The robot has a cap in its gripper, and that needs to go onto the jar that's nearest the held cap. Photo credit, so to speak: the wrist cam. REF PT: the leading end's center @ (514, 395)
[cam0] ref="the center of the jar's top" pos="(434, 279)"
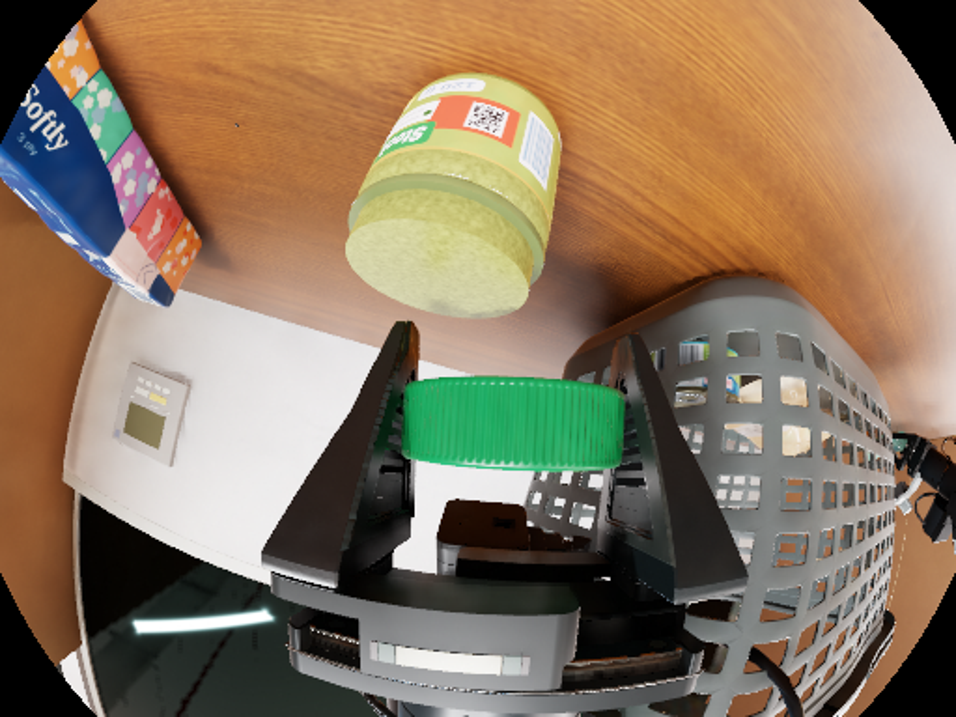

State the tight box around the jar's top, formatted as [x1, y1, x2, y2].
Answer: [344, 219, 528, 319]
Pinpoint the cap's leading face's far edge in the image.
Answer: (499, 405)
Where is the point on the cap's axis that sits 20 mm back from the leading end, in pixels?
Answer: (511, 461)
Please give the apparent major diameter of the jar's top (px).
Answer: 189 px
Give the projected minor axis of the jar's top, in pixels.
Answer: 89 px
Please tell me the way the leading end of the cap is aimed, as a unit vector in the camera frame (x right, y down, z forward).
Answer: [0.06, -0.97, 0.22]
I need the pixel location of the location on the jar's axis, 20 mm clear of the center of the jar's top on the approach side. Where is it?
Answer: (417, 338)
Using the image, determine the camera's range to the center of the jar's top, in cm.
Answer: 11.3 cm
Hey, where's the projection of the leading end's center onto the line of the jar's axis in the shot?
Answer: (409, 367)
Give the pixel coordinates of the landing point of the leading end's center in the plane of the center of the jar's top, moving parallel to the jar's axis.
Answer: (529, 310)
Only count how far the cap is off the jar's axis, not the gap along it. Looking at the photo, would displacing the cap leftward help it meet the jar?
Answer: Yes
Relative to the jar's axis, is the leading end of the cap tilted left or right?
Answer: Left
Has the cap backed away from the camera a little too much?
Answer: Yes
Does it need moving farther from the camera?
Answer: No.
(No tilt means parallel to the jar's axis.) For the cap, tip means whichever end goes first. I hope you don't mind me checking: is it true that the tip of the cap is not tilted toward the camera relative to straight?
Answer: No
